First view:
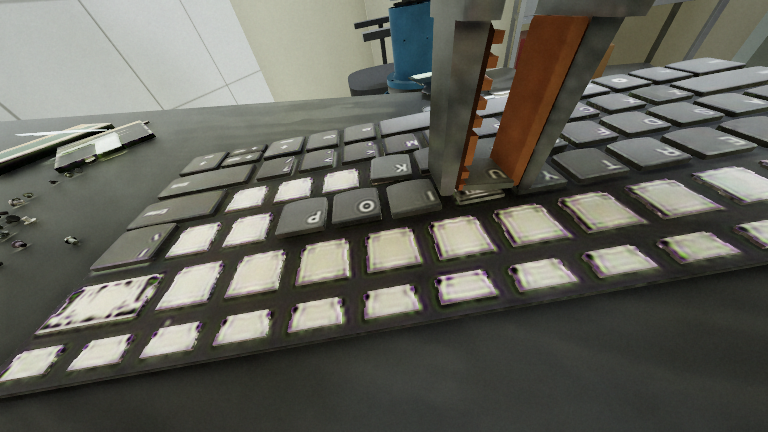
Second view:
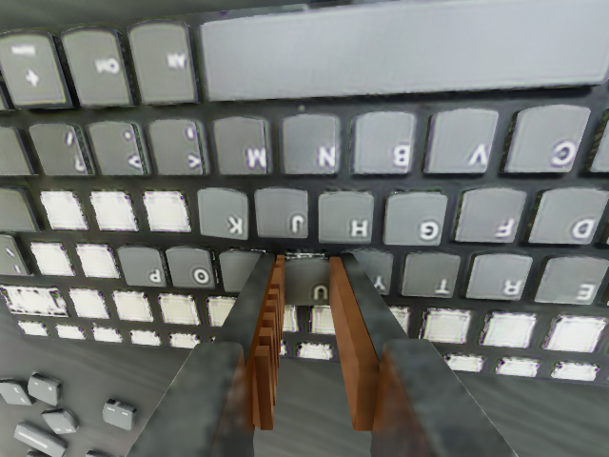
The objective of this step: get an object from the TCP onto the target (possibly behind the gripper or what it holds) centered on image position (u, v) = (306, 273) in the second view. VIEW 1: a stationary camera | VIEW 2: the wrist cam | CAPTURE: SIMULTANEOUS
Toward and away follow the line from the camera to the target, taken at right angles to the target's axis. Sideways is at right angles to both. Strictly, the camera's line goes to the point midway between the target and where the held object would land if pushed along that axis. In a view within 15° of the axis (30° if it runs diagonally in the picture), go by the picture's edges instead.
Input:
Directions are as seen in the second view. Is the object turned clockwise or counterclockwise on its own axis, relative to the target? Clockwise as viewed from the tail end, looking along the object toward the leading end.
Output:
clockwise
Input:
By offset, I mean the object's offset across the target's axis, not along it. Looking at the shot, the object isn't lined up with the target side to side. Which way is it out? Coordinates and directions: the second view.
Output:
Right
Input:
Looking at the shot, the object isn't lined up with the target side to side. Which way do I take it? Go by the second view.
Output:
Left
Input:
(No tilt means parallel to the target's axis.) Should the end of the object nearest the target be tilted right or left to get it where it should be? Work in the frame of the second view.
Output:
right
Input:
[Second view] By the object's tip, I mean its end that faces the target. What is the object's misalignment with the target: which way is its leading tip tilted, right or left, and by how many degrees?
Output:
Left, 7 degrees
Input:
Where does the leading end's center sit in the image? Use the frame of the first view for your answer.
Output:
(477, 175)
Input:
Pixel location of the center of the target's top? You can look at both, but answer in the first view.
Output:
(474, 185)
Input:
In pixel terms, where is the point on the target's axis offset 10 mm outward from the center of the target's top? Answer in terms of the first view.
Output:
(477, 158)
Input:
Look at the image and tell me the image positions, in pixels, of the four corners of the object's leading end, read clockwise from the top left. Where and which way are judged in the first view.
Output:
(446, 164), (491, 162), (513, 187), (461, 191)
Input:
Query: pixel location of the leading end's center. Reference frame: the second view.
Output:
(307, 280)
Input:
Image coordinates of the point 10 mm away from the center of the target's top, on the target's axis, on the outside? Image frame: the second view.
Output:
(302, 291)
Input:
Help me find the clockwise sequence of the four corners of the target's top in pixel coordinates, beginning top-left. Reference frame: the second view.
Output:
(284, 254), (328, 255), (327, 292), (286, 290)
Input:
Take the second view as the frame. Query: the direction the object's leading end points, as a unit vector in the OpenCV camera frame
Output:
[-0.01, -0.30, 0.95]
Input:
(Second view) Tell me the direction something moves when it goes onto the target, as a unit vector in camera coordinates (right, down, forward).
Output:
[0.11, -0.33, 0.94]
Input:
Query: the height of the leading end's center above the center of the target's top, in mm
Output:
3.7
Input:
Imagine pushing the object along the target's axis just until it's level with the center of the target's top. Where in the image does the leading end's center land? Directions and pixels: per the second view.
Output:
(308, 274)
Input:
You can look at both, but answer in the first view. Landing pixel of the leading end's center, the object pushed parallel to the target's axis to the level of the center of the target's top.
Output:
(476, 185)
